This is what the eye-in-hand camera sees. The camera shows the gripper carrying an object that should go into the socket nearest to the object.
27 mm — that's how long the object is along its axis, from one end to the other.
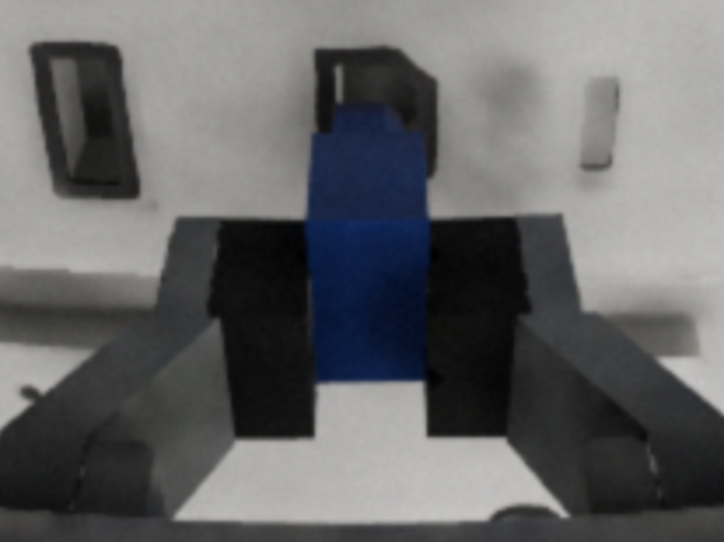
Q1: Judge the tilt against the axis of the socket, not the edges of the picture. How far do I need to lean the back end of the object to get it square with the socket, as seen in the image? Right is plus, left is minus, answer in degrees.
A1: -2°

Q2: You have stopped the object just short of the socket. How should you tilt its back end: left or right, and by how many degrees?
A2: Left, 2°

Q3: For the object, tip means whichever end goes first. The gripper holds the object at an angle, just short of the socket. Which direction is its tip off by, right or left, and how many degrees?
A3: Left, 2 degrees

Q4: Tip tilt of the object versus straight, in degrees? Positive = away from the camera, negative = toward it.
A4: +4°
